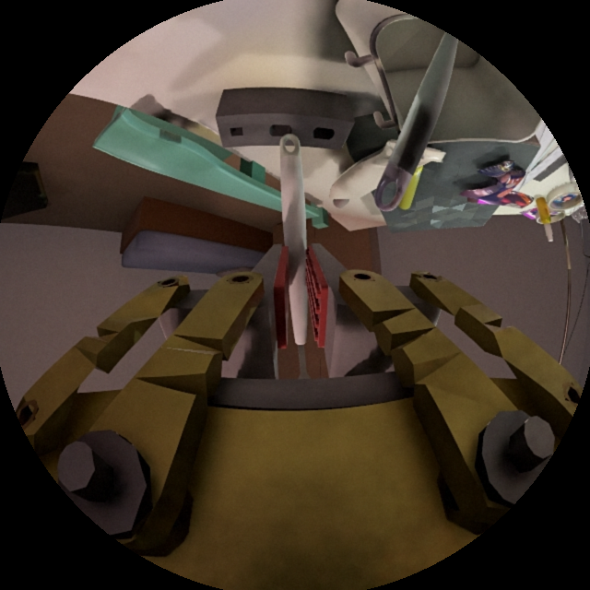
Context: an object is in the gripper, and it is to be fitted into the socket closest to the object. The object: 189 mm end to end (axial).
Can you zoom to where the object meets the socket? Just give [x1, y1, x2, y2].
[240, 100, 340, 200]
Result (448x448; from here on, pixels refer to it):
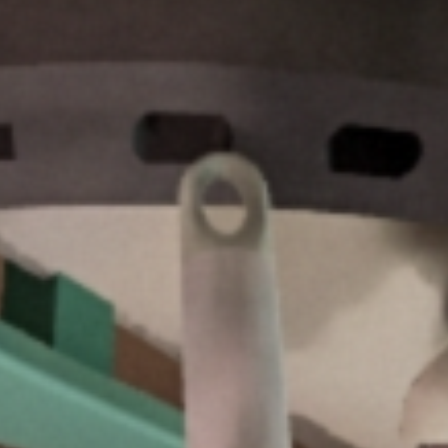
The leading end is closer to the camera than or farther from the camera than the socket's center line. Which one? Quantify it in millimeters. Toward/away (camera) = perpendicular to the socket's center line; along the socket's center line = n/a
4.0 mm closer
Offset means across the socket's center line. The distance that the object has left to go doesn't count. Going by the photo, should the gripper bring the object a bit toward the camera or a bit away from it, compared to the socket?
A bit away from the camera, 4.0 mm.
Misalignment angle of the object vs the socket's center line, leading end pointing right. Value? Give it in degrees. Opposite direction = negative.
-0.9
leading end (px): (220, 160)
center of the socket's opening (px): (181, 138)
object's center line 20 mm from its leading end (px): (226, 251)
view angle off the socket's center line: 43.4°
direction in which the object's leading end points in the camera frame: [-0.05, -1.00, 0.02]
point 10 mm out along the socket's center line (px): (182, 178)
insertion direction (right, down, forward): [-0.04, -1.00, 0.03]
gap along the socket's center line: 9.8 mm
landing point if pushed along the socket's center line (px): (219, 121)
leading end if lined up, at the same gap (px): (182, 177)
